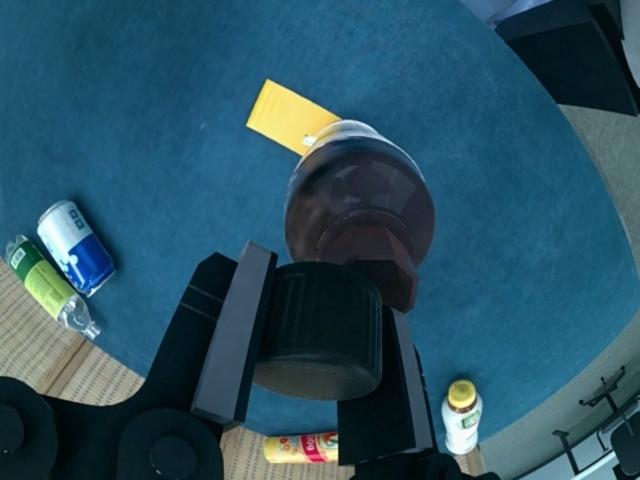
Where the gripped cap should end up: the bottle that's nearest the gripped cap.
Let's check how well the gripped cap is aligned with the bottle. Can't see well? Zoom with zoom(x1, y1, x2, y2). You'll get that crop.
zoom(150, 110, 500, 460)
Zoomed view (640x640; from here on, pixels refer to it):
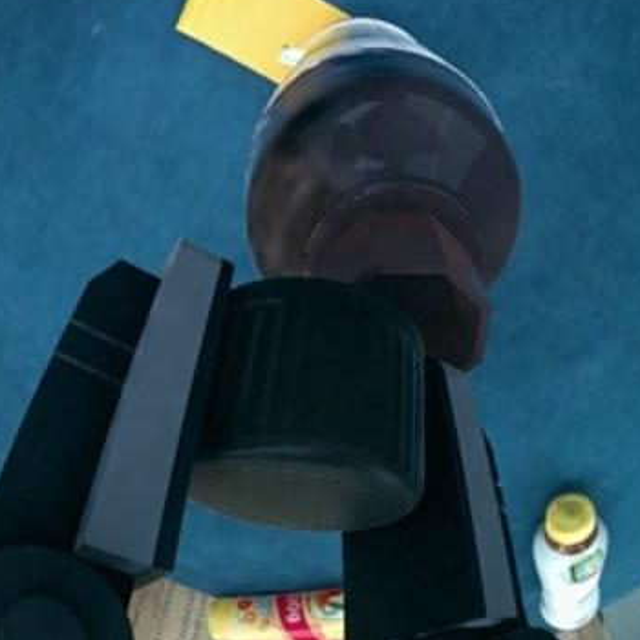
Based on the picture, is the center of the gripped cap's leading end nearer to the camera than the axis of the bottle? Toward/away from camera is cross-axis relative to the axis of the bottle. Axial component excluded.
Yes
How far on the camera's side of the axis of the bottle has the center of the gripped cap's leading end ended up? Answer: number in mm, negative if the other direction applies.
1.7
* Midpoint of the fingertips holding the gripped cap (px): (295, 386)
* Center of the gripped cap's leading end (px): (307, 355)
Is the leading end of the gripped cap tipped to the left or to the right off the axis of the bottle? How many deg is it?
4° right
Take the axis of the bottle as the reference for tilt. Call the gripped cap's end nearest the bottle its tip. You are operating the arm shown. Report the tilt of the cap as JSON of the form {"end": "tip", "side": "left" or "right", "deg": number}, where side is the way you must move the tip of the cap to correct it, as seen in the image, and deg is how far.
{"end": "tip", "side": "left", "deg": 4}
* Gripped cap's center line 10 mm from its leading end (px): (298, 424)
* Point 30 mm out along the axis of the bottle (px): (429, 525)
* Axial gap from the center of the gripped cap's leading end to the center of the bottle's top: 5.0 mm
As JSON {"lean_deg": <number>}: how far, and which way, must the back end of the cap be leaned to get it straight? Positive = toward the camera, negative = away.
{"lean_deg": 18}
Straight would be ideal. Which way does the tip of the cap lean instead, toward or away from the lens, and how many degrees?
Toward the lens, 18°
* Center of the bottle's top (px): (405, 339)
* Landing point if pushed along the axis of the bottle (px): (309, 331)
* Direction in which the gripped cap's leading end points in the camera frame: [0.10, -0.70, 0.71]
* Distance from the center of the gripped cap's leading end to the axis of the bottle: 13.2 mm
